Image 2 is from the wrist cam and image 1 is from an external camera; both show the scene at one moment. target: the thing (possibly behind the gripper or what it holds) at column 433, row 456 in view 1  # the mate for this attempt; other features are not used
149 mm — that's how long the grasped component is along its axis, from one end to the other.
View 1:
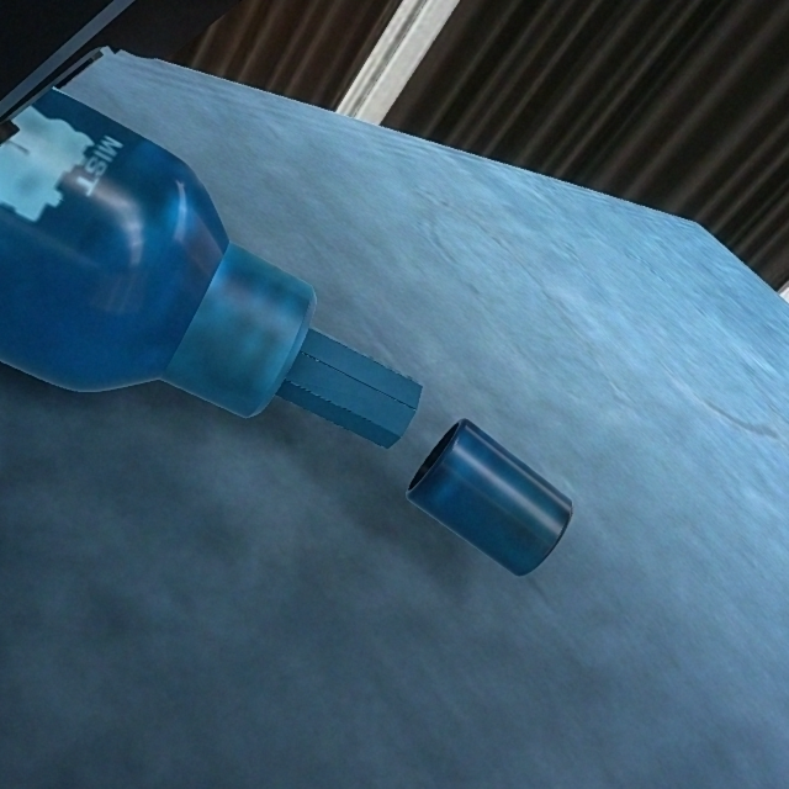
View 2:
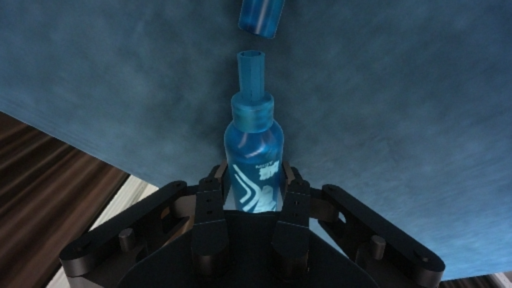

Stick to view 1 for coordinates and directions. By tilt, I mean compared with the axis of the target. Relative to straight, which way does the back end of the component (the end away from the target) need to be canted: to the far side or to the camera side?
Far side
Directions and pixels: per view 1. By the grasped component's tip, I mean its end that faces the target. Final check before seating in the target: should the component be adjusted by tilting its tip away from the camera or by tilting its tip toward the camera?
It should be adjusted by tilting its tip 14° toward the camera.
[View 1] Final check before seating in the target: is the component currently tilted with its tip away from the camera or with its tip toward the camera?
It is tilted with its tip 14° away from the camera.
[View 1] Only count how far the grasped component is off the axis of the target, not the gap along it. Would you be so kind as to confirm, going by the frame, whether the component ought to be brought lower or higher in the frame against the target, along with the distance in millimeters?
Lower, 2.7 mm
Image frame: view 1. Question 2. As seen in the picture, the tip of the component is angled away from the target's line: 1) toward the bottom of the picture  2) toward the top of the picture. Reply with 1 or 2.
2
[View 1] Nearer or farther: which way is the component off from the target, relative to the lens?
Nearer
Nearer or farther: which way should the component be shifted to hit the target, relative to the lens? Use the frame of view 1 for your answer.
Farther
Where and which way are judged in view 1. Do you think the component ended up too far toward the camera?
Yes
